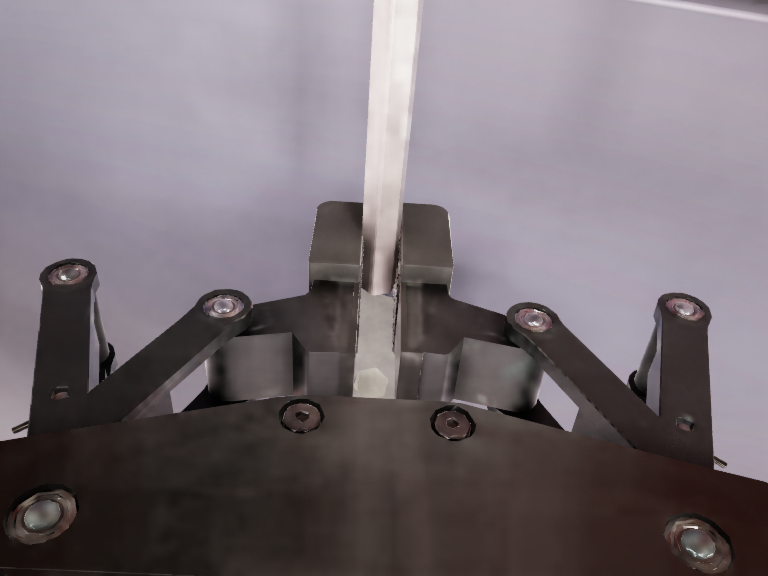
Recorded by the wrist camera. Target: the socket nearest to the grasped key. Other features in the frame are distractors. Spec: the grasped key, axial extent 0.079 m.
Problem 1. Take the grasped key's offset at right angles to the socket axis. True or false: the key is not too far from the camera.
False
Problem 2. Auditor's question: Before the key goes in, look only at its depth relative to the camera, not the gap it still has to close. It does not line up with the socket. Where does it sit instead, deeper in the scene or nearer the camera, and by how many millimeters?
Deeper in the scene, 3.9 mm
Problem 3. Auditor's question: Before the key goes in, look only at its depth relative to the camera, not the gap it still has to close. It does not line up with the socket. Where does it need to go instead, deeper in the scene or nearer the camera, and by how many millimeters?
Nearer the camera, 3.9 mm
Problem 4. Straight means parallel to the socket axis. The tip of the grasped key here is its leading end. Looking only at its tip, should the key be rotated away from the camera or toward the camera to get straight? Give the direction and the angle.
Away from the camera, 16°
